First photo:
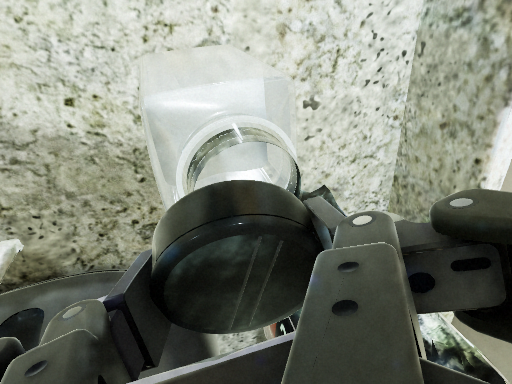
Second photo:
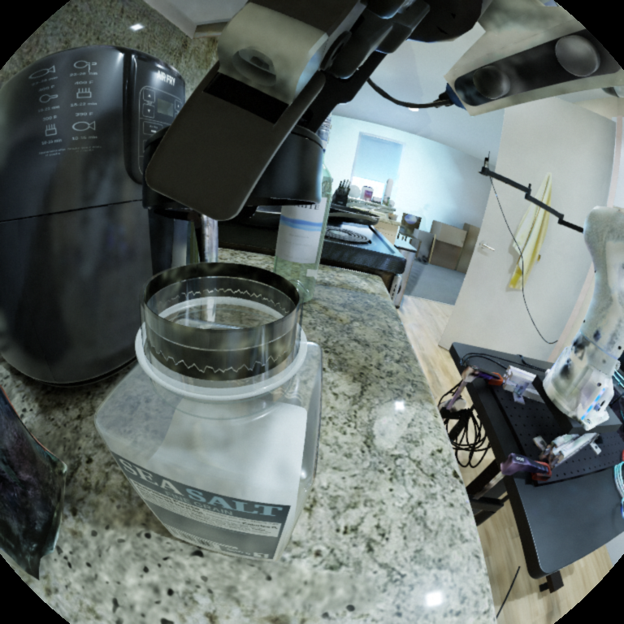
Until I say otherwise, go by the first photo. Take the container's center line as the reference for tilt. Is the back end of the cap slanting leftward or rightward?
It slants leftward.
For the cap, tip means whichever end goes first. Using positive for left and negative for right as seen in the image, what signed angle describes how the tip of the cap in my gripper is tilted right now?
-8°
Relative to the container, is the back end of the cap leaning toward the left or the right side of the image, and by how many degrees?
Toward the left side, 8 degrees
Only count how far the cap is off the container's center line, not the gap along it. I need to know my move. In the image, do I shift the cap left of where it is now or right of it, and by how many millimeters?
Right of it, 12.6 mm
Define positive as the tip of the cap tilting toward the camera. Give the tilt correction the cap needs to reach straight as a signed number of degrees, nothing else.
-6
